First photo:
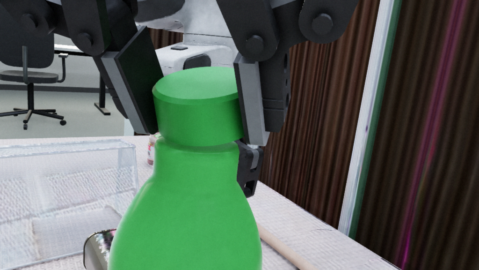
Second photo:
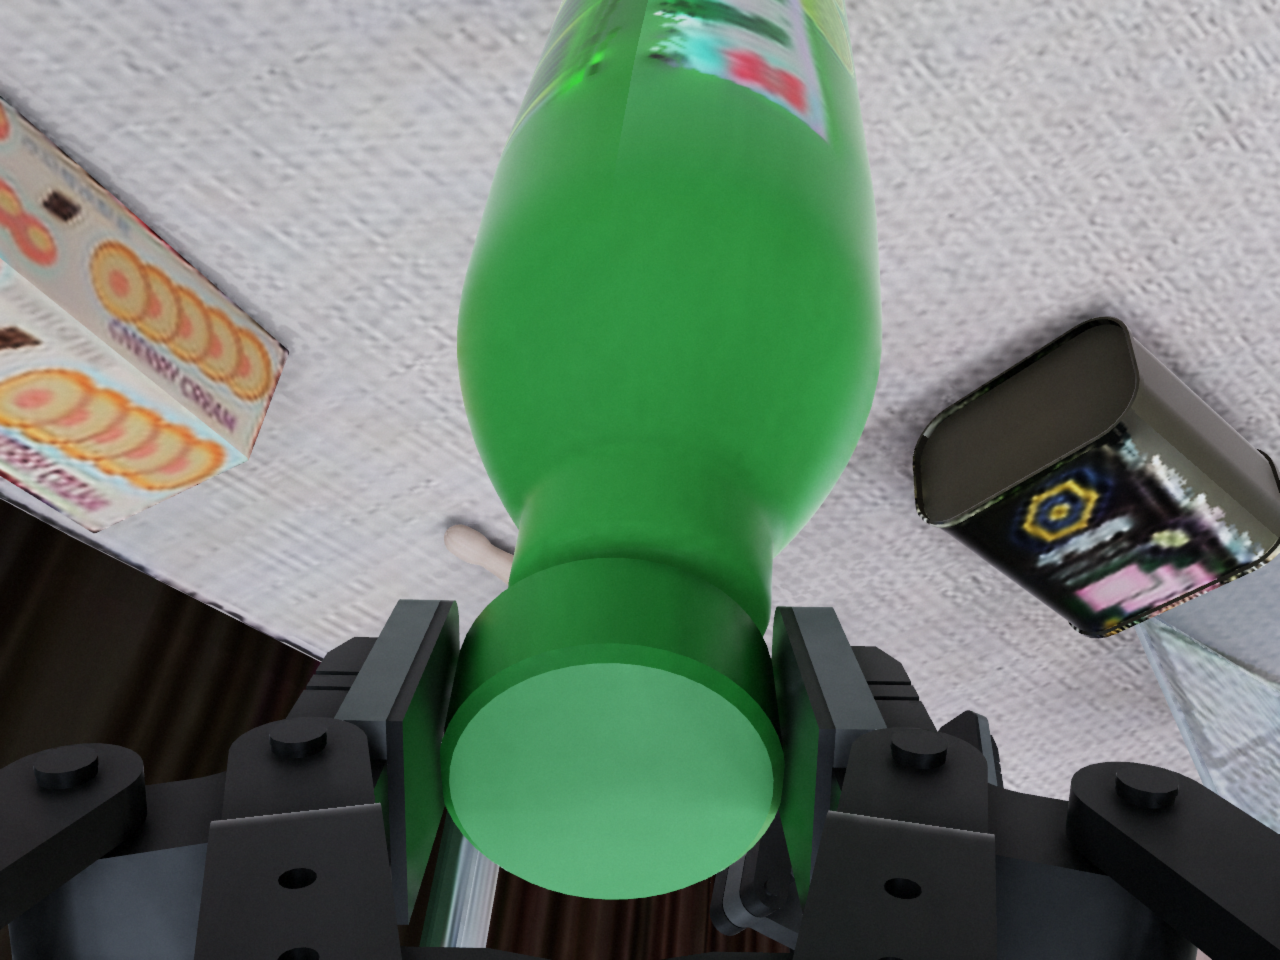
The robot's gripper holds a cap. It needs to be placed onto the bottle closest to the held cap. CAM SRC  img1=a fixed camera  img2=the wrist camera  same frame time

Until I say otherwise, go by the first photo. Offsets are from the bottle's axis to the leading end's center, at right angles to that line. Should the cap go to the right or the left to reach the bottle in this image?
The left
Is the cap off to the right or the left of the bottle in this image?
The right
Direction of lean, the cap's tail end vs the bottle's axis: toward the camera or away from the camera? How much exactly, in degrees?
toward, 13.6°
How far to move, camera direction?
3.1 mm toward the camera.
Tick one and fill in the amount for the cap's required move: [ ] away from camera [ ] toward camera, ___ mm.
Toward camera, 3.1 mm
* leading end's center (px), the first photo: (208, 122)
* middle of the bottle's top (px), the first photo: (198, 142)
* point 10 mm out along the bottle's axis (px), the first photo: (200, 117)
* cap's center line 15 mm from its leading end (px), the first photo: (204, 87)
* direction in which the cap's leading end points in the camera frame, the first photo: [0.05, 0.89, 0.46]
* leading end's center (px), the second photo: (614, 688)
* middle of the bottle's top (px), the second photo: (637, 619)
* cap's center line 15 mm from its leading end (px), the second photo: (611, 773)
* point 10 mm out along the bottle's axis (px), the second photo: (629, 685)
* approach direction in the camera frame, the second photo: [0.09, -0.73, 0.67]
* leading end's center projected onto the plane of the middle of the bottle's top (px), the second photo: (621, 637)
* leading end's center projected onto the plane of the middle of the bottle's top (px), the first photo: (206, 140)
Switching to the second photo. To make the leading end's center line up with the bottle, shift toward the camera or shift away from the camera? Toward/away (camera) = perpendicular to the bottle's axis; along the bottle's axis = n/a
toward
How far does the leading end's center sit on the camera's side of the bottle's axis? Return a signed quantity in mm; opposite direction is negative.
-4.2
